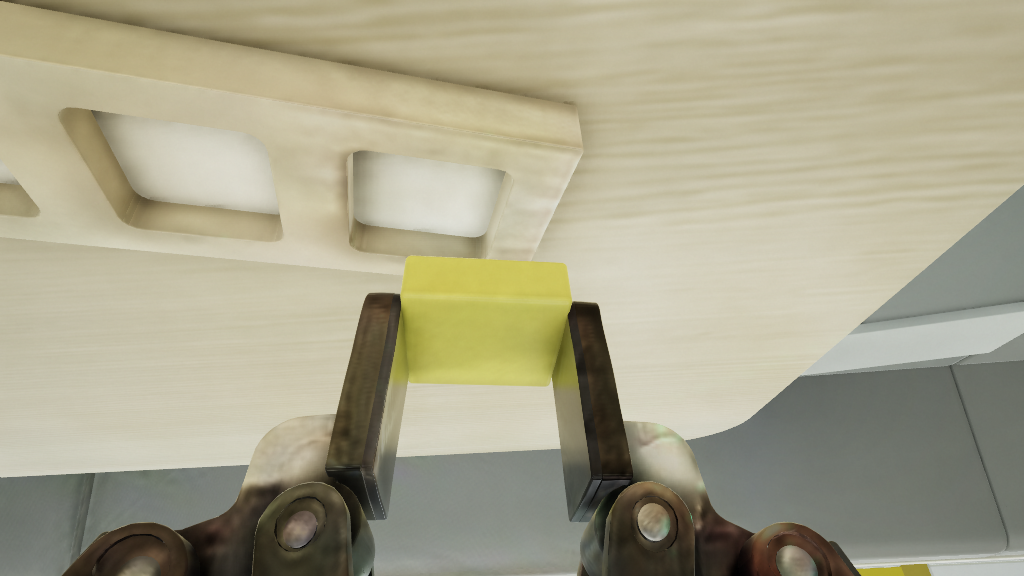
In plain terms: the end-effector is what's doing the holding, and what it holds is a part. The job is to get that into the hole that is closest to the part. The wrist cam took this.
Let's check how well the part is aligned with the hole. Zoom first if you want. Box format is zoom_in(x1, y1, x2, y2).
zoom_in(210, 50, 710, 550)
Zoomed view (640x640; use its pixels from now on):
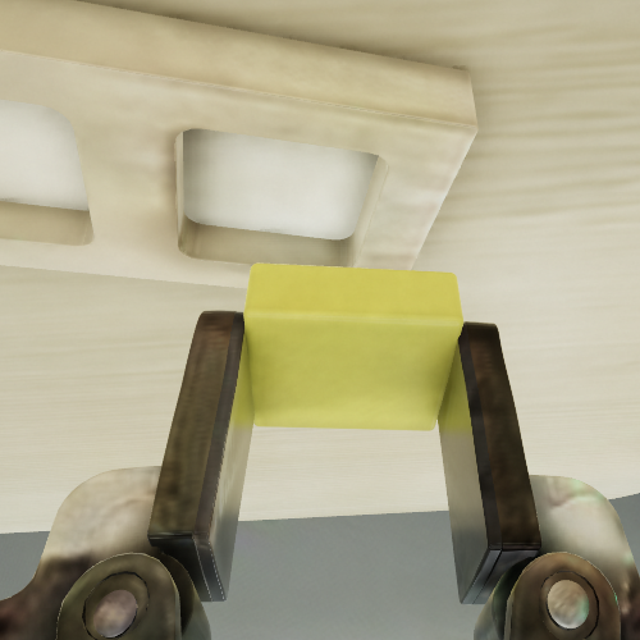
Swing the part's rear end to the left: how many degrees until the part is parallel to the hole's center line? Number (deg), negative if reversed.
-1.7
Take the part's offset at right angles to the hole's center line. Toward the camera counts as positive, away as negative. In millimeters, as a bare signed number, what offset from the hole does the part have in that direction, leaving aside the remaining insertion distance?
-1
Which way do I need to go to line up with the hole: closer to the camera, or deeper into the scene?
Closer to the camera.
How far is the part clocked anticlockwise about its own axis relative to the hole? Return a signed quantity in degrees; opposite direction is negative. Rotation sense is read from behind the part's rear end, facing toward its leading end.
8.0
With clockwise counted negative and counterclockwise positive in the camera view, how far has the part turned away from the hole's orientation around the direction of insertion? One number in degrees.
+8.0°
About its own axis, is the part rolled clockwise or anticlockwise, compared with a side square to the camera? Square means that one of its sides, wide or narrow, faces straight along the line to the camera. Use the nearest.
Clockwise
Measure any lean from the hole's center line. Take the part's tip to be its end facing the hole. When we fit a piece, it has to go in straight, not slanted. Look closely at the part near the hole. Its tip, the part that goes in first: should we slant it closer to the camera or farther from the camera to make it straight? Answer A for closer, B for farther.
A
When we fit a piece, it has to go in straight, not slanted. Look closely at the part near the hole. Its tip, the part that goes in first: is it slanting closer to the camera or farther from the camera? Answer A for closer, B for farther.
B
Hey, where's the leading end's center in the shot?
[350, 328]
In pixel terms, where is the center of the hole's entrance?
[276, 212]
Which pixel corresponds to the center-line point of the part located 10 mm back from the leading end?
[349, 375]
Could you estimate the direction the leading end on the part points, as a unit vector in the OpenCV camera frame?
[-0.03, -0.73, 0.69]
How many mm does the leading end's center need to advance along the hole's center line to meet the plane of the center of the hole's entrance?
24 mm
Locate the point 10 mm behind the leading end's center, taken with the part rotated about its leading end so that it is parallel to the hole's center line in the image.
[351, 381]
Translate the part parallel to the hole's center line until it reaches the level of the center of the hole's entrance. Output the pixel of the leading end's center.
[348, 218]
